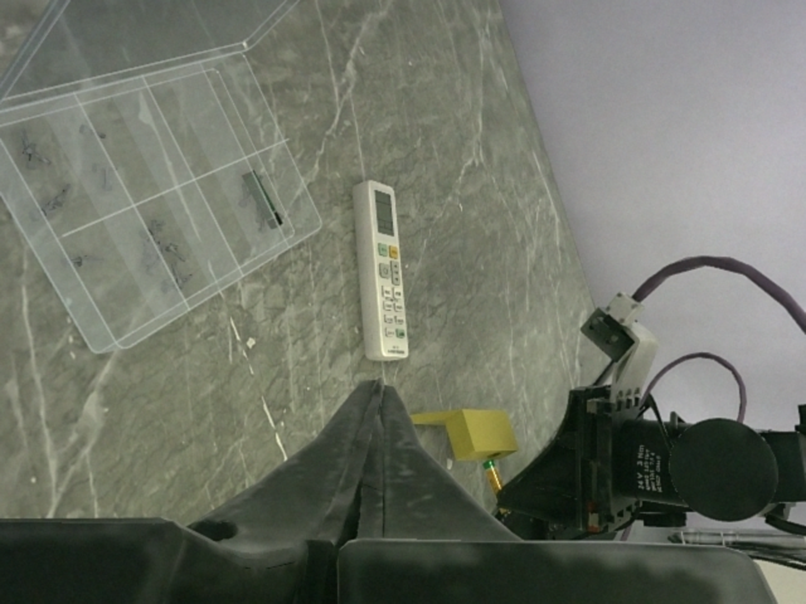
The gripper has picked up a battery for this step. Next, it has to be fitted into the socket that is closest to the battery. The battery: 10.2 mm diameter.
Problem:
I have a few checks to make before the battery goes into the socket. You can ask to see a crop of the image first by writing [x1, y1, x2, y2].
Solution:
[420, 400, 550, 530]
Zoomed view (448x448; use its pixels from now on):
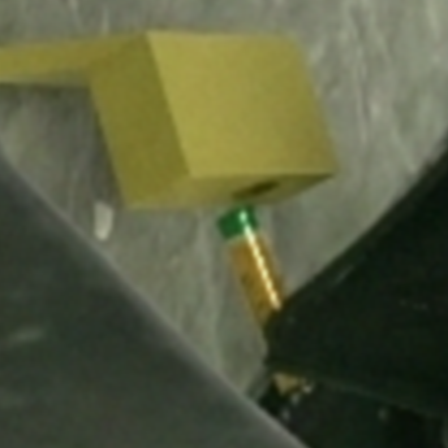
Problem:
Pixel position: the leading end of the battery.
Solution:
[231, 208]
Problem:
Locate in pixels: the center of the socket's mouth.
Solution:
[254, 190]
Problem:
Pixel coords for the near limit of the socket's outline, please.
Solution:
[252, 184]
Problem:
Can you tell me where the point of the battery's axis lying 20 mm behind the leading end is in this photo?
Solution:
[264, 289]
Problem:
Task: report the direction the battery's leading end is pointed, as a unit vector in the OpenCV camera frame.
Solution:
[-0.34, -0.88, 0.32]
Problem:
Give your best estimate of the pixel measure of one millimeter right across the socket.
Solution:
4.2
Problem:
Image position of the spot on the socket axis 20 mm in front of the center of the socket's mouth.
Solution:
[279, 272]
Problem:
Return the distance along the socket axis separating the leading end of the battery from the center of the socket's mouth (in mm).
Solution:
2.4
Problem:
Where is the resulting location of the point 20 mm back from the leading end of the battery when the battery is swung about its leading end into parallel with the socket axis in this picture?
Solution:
[257, 290]
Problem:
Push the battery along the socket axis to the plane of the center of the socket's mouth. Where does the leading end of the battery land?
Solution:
[228, 198]
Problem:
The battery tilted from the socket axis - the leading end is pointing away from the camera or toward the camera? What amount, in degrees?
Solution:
7.4° toward
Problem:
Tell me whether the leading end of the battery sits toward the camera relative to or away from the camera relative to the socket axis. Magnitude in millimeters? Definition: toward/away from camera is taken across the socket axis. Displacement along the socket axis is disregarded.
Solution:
Unclear from this view: somewhere between 6.0 mm toward and 14.0 mm away. A closer look or another angle would help.
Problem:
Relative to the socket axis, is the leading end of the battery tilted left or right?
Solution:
Left
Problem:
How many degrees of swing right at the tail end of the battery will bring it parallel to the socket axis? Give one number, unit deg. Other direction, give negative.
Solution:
-4.4
